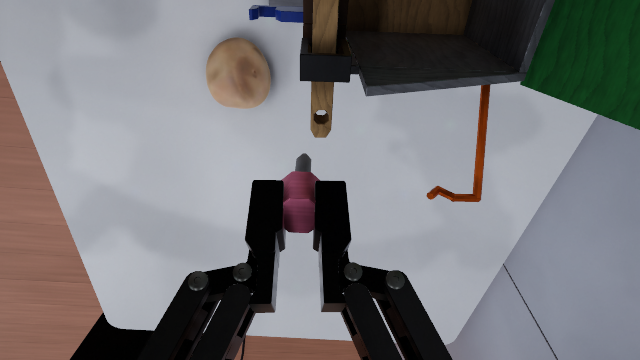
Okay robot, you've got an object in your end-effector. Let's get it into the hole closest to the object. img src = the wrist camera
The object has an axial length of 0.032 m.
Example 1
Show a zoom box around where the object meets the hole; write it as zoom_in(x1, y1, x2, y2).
zoom_in(210, 80, 350, 220)
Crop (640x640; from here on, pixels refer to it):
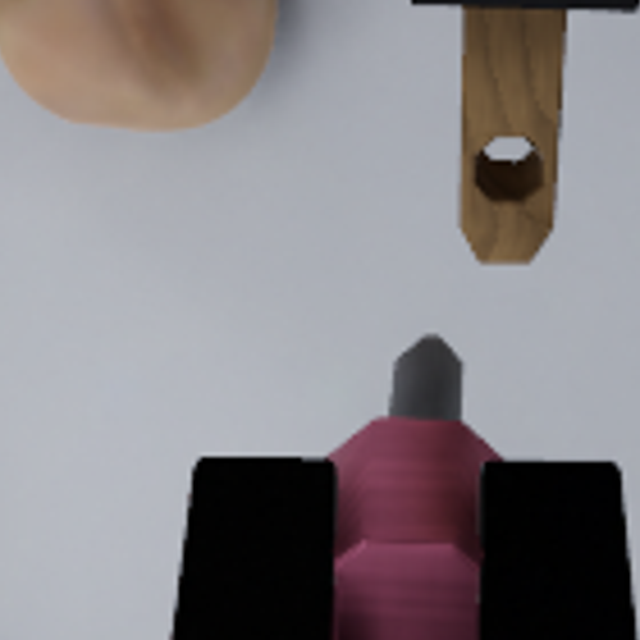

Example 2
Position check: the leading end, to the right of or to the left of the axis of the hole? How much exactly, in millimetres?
left, 6.4 mm

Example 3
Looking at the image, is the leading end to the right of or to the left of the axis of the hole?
left
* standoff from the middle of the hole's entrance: 32.2 mm
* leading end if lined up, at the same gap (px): (516, 353)
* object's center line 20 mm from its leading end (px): (417, 504)
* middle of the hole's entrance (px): (509, 170)
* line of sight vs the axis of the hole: 25 degrees
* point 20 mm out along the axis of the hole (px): (513, 275)

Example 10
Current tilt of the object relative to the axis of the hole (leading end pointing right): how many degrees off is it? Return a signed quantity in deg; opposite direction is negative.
1

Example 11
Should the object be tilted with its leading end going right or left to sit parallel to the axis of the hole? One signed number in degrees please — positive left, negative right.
1

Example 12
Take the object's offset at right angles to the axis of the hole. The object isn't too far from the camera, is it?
No, it isn't.
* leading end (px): (431, 345)

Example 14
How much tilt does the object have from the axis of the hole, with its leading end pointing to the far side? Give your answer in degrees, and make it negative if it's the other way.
1

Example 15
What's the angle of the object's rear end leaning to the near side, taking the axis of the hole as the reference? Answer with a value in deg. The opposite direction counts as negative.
1
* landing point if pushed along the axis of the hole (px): (439, 162)
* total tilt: 1 degree
